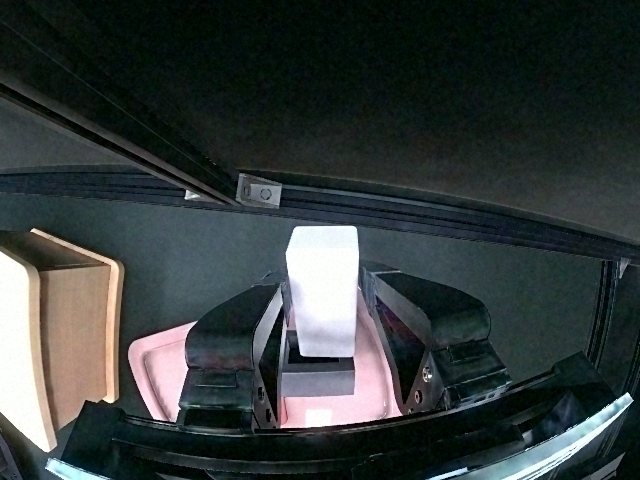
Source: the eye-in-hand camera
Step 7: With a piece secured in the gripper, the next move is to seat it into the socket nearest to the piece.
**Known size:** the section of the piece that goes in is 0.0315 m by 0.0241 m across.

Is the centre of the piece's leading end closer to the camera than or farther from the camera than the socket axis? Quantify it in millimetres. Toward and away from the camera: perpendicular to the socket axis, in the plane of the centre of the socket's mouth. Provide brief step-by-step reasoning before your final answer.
Leading end at (328, 342), socket at (312, 348)
Gap along the axis ≈ 4.5 mm
Pushed straight in, it lands at (328, 347)
Its miss has a component of 0.1 px farther from the camera
Scale that way ≈ 1.11 px/mm
Offset = 0.1 / 1.11 = 0.1 mm
=> 0.1 mm farther
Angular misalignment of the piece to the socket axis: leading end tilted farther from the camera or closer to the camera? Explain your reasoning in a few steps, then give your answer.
Leading end at (328, 342)
50 mm back along its center line: (325, 276)
If it were straight, that would be at (325, 269)
The difference has a component of 6.0 px closer to the camera
At about 0.96 px/mm, that's 6.0 / 0.96 = 6.2 mm
Its rear end leans asin(6.2 / 50) = 7° that way, so its leading end points farther from the camera
=> farther
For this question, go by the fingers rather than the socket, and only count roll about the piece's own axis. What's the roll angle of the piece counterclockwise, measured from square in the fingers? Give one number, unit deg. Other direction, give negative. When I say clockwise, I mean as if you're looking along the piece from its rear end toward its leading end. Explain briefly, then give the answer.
Across its leading end, its midline runs from (302, 341) to (354, 342)
Square in the fingers, that would run from (302, 344) to (353, 339)
So it's rolled about 8° clockwise
=> -8
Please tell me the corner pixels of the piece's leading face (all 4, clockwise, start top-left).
(305, 327), (353, 328), (354, 358), (300, 357)
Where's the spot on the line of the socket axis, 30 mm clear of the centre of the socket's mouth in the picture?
(309, 309)
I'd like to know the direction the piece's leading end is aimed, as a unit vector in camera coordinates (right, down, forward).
[0.05, 0.87, 0.49]
